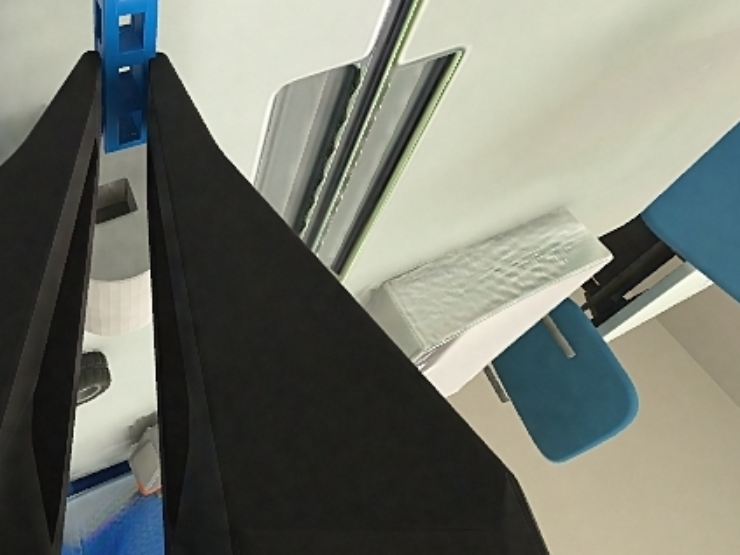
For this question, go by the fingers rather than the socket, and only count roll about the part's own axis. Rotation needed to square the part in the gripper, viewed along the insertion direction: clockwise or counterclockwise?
Clockwise
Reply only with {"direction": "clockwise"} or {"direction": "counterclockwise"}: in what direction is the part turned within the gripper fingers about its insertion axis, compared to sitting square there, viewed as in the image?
{"direction": "counterclockwise"}
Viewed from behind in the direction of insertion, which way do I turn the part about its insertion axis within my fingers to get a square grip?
Clockwise
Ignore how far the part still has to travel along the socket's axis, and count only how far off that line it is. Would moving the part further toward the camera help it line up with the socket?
No
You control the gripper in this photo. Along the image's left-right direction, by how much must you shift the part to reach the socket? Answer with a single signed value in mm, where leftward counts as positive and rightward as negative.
+2.9 mm
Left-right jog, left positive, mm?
2.9 mm
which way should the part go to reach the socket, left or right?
left
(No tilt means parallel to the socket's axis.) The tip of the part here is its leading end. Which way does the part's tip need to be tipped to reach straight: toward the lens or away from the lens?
Away from the lens, by 7.7°.
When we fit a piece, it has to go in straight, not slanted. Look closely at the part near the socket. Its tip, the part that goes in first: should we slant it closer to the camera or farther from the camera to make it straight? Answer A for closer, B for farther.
B
